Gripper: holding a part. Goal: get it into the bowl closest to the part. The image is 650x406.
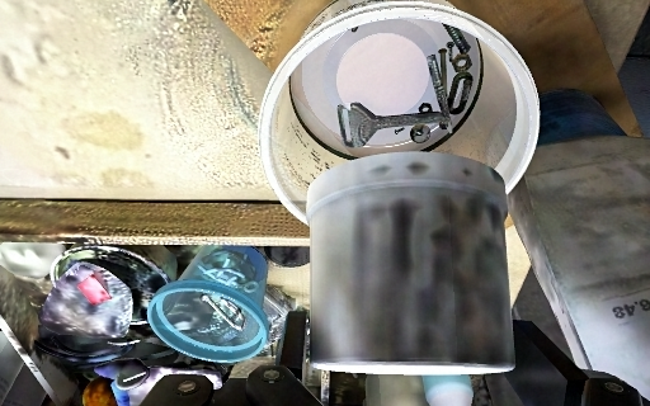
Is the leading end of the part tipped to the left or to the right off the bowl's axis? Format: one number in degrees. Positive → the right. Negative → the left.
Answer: 6.6
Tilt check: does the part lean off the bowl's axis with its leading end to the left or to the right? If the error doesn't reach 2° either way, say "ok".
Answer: Right
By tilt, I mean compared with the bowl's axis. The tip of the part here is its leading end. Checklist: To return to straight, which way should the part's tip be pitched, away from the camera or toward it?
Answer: The tip should be pitched 25.8° away from the camera.
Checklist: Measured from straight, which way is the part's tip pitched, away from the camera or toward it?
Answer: The tip is pitched 25.8° toward the camera.
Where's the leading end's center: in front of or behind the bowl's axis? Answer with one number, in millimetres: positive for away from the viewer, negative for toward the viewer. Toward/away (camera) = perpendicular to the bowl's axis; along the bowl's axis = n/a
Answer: -0.2
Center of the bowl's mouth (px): [394, 149]
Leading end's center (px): [403, 198]
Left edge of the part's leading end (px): [309, 204]
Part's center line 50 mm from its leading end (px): [409, 339]
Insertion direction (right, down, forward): [0.01, -0.65, 0.76]
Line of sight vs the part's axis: 66.9°
